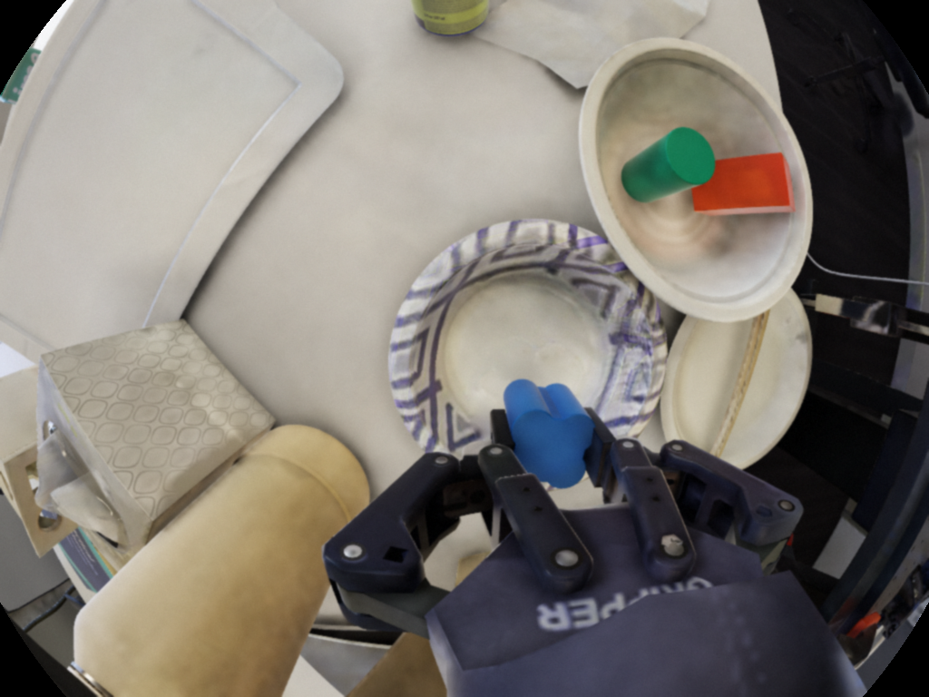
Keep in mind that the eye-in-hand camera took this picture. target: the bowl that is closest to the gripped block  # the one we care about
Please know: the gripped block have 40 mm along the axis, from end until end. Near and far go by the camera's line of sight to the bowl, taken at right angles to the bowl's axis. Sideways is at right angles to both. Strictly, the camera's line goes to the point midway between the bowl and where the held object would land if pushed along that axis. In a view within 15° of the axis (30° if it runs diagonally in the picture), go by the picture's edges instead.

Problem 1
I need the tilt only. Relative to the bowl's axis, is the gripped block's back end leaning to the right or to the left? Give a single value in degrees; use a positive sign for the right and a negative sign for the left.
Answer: 1
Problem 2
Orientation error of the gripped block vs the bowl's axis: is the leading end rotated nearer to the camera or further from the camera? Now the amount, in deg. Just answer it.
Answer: 1 degree nearer
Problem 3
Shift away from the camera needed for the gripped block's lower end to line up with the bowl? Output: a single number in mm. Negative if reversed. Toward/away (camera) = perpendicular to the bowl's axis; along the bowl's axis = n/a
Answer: -19.0
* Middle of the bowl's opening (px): x=537, y=373
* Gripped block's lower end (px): x=535, y=414
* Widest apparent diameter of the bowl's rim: 242 px
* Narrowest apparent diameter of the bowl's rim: 233 px
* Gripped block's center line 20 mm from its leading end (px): x=542, y=431
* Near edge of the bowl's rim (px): x=482, y=255
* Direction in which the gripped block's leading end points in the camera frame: [0.02, -0.22, 0.98]
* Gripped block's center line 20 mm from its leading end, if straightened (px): x=541, y=430
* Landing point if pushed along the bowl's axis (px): x=534, y=412
